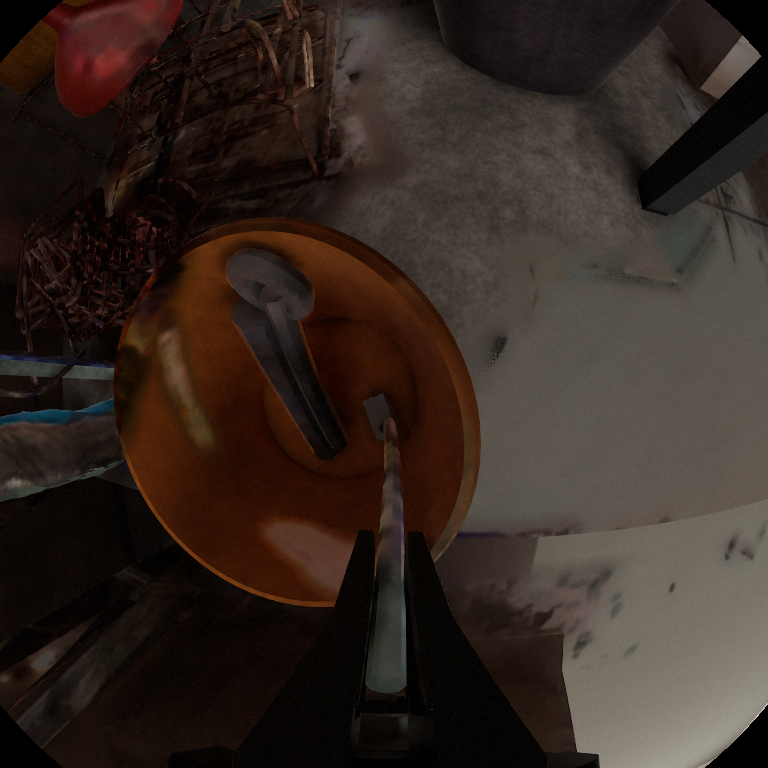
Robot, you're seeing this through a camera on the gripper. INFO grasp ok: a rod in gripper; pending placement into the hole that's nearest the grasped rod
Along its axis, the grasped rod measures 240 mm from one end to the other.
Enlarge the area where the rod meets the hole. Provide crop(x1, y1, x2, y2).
crop(330, 370, 430, 470)
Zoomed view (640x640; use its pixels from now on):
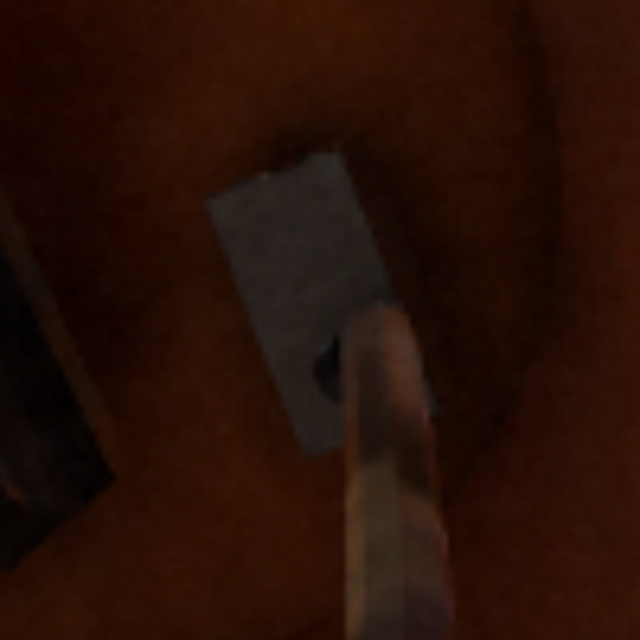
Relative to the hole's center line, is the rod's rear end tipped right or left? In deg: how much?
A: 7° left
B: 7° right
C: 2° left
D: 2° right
B
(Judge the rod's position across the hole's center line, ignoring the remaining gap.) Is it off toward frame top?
Yes
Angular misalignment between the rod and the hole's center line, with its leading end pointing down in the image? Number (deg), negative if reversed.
-7
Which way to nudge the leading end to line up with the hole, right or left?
Left
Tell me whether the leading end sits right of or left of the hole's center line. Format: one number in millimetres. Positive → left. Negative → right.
-4.1
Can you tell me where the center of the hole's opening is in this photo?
x=353, y=370
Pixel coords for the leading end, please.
x=379, y=338
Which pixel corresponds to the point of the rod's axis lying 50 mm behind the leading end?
x=377, y=461
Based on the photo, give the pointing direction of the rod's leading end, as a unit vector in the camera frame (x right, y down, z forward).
[0.02, -0.17, 0.98]
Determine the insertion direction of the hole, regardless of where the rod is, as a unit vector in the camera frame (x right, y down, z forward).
[0.14, -0.05, 0.99]
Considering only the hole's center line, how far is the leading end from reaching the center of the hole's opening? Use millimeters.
Can't tell exactly when looking along the axis: roughly 0 to 22 mm. A side view would help.
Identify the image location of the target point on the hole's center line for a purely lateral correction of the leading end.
x=349, y=374
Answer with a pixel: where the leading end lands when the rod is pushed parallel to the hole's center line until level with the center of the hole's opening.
x=382, y=334
